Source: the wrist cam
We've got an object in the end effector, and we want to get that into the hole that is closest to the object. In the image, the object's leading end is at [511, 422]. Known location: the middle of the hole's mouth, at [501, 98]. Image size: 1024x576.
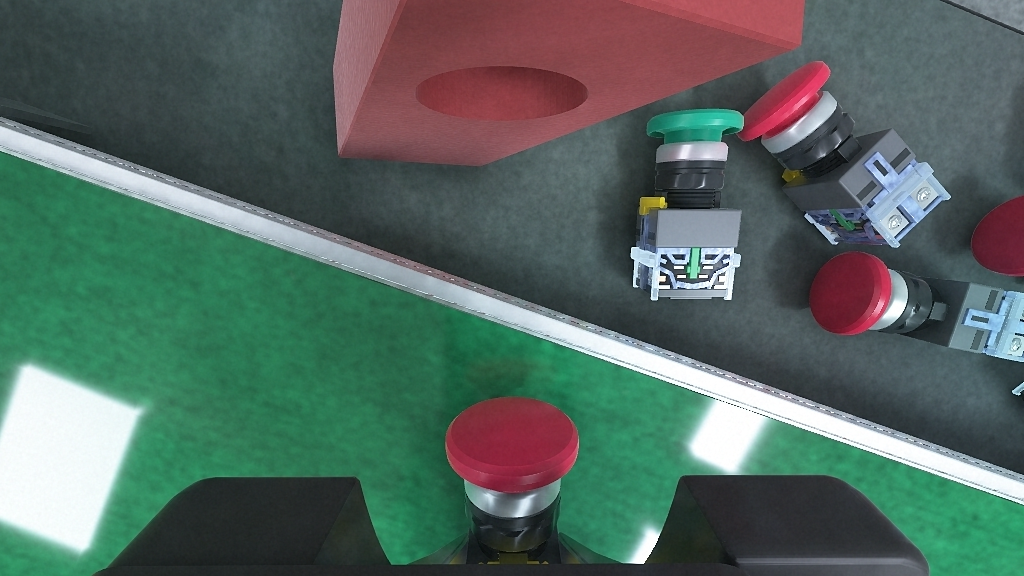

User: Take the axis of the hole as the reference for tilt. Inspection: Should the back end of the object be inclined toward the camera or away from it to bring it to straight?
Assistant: The back end should be inclined 7° toward the camera.
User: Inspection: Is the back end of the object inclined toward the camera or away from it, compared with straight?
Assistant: The back end is inclined 7° away from the camera.
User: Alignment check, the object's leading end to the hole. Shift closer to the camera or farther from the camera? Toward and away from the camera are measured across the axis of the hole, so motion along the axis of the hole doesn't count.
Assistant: Closer
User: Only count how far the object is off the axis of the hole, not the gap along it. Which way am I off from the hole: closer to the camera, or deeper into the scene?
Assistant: Deeper into the scene.
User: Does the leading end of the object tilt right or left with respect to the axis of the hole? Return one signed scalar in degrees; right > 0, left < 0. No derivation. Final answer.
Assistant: 0
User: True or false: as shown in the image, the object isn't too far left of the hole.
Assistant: True
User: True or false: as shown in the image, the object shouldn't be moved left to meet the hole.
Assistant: False
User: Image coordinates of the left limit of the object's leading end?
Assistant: [451, 423]
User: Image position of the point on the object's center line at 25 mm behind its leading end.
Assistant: [512, 494]
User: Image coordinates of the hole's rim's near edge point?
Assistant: [500, 66]
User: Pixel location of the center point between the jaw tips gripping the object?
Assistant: [509, 544]
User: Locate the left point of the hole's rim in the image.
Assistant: [416, 98]
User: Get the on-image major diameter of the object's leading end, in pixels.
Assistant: 121
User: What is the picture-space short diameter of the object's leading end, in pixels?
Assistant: 68
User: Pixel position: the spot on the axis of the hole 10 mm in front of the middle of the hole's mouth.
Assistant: [502, 142]
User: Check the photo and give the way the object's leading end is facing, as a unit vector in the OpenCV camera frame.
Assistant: [-0.01, -0.97, -0.25]
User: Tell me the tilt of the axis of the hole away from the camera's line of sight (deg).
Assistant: 74
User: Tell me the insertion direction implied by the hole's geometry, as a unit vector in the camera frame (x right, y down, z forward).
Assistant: [0.00, -0.99, -0.14]
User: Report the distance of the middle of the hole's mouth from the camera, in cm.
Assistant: 10.9 cm
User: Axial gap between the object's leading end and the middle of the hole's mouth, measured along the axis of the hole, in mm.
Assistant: 86.6 mm
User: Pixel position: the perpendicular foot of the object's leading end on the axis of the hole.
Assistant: [504, 444]
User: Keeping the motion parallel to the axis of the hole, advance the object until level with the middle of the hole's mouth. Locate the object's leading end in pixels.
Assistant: [510, 113]
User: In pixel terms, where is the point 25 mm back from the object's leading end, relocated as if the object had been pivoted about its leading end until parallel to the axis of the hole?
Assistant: [512, 500]
